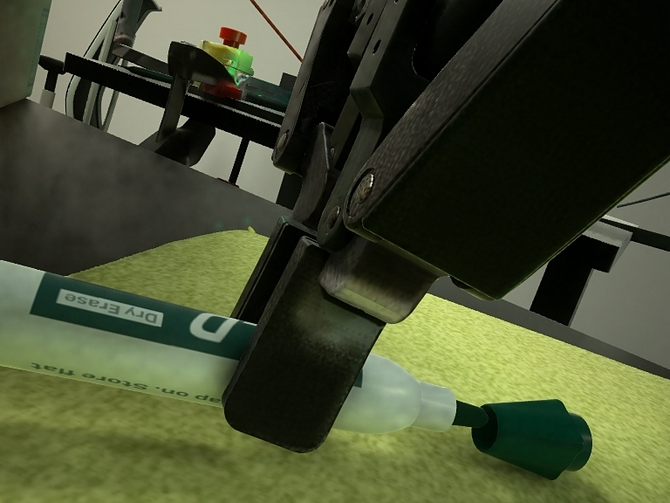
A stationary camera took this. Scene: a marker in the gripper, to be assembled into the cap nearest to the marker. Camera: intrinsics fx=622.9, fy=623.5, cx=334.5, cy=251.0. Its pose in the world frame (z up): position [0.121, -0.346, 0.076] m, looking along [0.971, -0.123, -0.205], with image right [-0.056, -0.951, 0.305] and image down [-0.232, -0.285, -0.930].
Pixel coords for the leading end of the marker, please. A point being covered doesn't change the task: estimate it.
[486, 419]

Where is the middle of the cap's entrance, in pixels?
[484, 428]

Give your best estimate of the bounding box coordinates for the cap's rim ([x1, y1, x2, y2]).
[472, 406, 497, 450]

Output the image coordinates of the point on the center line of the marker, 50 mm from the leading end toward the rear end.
[290, 376]

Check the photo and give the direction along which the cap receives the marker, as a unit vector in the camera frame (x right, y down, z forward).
[0.92, 0.23, 0.33]

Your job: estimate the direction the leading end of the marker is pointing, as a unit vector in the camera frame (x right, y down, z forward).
[0.90, 0.27, 0.34]

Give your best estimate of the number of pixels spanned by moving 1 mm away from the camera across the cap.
2.3

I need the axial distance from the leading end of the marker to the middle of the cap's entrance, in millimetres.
8 mm

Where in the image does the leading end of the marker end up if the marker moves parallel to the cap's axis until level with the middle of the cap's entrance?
[514, 423]

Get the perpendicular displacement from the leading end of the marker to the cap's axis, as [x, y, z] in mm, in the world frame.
[9.4, 2.0, -7.1]

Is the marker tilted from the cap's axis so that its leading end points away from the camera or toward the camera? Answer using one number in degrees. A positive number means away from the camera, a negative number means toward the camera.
1

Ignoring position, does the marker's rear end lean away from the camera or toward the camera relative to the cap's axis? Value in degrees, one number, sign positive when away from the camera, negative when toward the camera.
-1

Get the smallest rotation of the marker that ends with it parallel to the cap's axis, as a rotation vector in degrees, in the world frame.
[-3, -1, 0]

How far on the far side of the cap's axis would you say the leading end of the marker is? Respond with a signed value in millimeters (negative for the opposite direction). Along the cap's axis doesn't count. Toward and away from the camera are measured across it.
-12

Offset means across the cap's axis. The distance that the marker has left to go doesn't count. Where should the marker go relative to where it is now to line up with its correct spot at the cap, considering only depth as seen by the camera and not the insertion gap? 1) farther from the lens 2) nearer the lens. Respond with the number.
1

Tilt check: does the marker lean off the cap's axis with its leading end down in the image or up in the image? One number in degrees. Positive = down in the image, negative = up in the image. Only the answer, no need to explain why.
2

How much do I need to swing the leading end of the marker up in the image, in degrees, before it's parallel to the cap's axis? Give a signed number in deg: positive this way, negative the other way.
2
